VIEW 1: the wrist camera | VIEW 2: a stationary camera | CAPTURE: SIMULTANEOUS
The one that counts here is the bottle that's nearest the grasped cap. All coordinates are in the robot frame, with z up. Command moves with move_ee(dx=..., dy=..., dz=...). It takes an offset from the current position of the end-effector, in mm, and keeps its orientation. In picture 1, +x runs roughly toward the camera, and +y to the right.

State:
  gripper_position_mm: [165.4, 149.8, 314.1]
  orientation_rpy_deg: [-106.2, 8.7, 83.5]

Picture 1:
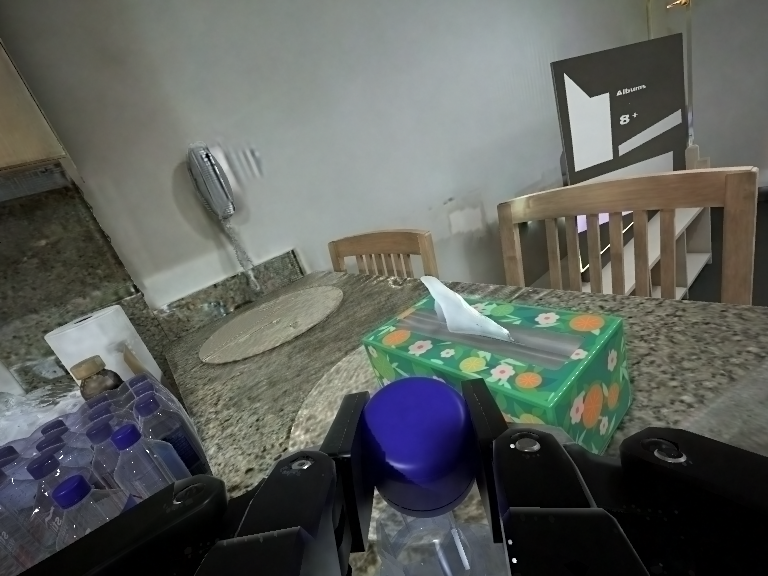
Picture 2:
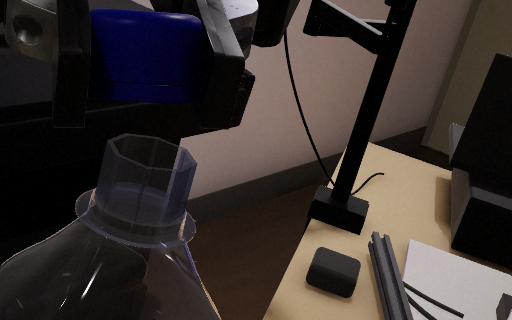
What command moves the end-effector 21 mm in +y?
move_ee(dx=0.0, dy=21.0, dz=0.0)
